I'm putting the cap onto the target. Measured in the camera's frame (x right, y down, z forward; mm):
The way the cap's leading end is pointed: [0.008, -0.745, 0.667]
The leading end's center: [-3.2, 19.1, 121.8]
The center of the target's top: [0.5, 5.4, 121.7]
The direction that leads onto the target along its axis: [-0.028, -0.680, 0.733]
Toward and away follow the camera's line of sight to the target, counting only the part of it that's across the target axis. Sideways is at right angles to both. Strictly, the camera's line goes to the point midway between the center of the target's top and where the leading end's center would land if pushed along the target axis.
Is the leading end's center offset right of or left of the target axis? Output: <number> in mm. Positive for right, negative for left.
-4
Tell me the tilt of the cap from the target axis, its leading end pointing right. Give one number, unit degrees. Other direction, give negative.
2
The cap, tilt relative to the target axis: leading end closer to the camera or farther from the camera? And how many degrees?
Closer, 5°
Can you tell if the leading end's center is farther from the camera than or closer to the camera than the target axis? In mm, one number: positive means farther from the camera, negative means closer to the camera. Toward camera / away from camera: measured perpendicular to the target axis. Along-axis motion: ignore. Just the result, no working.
10
